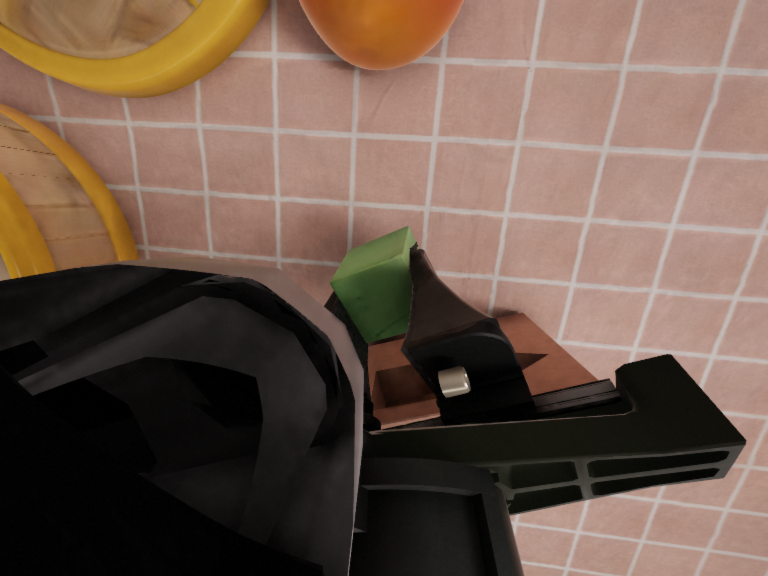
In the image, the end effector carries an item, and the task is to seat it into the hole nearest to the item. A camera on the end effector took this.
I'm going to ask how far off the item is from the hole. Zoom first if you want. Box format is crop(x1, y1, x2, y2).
crop(290, 220, 580, 510)
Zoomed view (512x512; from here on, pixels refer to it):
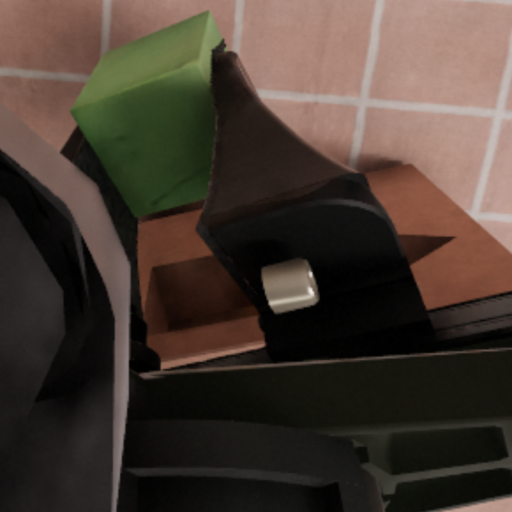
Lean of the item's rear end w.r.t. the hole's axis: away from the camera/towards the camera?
towards
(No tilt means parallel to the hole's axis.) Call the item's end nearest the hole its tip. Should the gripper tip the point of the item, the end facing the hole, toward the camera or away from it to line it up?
Toward the camera
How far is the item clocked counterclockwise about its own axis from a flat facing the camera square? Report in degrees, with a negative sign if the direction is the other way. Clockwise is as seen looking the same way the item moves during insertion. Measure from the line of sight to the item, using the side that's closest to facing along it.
-22
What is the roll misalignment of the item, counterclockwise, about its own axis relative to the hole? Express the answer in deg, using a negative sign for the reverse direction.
-11
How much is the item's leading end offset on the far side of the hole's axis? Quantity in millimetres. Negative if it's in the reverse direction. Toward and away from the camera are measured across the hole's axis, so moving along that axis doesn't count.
2
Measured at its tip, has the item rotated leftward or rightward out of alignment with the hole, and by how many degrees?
Rightward, 12°
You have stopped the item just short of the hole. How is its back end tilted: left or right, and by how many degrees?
Left, 12°
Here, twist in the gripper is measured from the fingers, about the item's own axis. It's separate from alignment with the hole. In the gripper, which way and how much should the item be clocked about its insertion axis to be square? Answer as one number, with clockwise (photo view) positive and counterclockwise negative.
-4°
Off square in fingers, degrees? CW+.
+4°
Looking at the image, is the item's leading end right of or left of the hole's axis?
right
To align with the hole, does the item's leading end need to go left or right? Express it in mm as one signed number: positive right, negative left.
-8
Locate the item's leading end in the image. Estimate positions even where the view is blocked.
[199, 163]
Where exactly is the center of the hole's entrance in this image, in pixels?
[204, 287]
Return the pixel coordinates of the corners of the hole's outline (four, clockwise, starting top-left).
[151, 267], [260, 244], [273, 312], [137, 338]
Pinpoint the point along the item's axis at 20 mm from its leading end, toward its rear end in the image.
[167, 105]
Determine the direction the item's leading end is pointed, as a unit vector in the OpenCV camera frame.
[0.44, 0.80, 0.41]
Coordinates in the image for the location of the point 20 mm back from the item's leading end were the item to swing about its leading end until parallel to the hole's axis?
[180, 94]
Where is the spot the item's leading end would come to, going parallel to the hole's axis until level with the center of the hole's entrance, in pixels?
[229, 276]
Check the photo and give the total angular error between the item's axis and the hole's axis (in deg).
17
